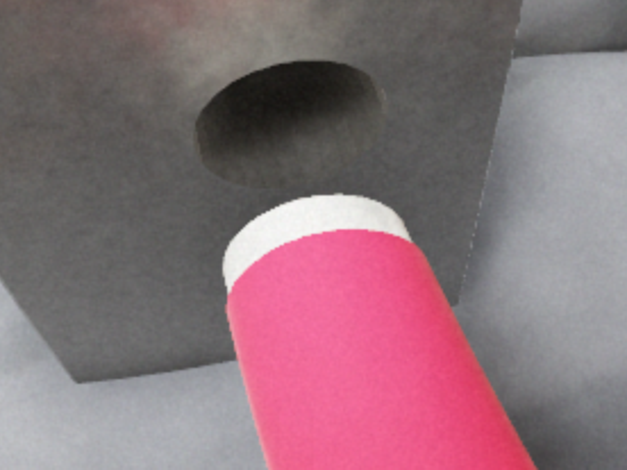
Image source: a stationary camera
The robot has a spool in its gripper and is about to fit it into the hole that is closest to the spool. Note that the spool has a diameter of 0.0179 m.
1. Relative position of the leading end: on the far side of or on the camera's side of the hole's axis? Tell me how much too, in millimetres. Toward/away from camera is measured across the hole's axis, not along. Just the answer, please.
1.7 mm to the camera's side
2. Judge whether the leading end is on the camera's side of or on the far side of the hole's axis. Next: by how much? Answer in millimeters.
1.7 mm to the camera's side
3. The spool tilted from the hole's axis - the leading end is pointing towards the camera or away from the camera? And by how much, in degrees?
9 deg away
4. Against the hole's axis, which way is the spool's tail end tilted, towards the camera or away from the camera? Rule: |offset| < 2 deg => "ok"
towards
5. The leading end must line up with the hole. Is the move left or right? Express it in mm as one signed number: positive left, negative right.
-1.6
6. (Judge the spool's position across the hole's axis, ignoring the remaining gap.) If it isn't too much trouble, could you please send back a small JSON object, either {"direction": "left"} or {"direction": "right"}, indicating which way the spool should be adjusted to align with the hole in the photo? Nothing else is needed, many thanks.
{"direction": "right"}
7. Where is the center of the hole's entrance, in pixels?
x=292, y=129
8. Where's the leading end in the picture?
x=315, y=255
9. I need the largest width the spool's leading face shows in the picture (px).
186
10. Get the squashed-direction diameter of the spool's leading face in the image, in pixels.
114
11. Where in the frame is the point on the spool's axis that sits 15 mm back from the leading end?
x=365, y=391
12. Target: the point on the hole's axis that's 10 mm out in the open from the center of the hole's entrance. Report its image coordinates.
x=317, y=206
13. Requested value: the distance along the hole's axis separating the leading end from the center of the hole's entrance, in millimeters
16.0
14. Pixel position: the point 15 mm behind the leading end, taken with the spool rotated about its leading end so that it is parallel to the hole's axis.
x=369, y=402
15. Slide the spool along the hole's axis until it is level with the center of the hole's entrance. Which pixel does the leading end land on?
x=274, y=124
